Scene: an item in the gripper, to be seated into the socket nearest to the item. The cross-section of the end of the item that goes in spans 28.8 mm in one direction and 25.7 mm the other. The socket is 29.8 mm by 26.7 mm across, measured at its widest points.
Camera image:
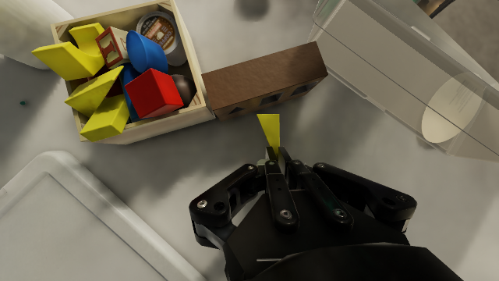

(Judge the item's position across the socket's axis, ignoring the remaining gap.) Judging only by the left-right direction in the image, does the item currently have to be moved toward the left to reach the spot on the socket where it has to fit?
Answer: No
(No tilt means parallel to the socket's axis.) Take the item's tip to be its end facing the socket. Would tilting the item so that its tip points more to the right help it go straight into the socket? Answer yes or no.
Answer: no
